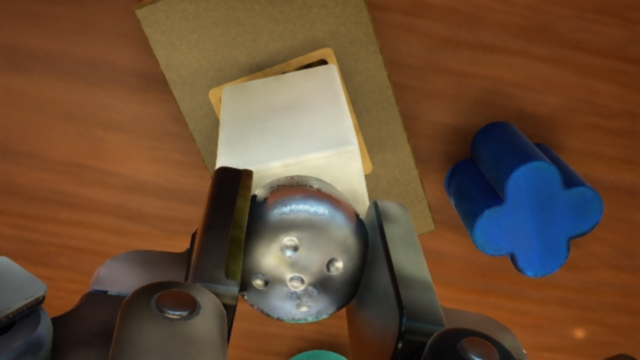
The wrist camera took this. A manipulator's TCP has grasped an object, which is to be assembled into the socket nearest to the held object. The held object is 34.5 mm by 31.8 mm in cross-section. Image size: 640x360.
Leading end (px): x=291, y=133
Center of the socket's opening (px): x=293, y=132
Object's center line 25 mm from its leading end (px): x=293, y=164
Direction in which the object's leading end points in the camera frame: [-0.06, -0.37, 0.93]
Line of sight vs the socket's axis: 19°
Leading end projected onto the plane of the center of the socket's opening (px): x=291, y=122
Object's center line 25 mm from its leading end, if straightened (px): x=291, y=167

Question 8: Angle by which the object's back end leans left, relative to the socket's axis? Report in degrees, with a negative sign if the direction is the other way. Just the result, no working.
-1

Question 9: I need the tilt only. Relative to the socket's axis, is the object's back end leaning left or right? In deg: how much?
Right, 1°

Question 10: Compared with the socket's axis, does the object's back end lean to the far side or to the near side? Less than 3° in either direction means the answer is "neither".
neither

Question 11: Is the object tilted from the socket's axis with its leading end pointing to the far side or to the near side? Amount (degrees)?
Far side, 2°

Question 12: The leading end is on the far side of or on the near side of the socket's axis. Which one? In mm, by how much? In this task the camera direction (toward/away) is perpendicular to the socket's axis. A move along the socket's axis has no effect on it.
Near side, 3 mm

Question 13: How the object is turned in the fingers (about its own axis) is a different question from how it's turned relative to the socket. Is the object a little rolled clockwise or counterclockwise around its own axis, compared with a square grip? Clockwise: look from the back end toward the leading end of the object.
Counterclockwise

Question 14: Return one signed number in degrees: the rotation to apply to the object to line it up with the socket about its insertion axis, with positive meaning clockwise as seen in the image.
-8

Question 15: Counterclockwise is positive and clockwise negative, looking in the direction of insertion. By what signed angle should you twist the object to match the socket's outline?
+8°
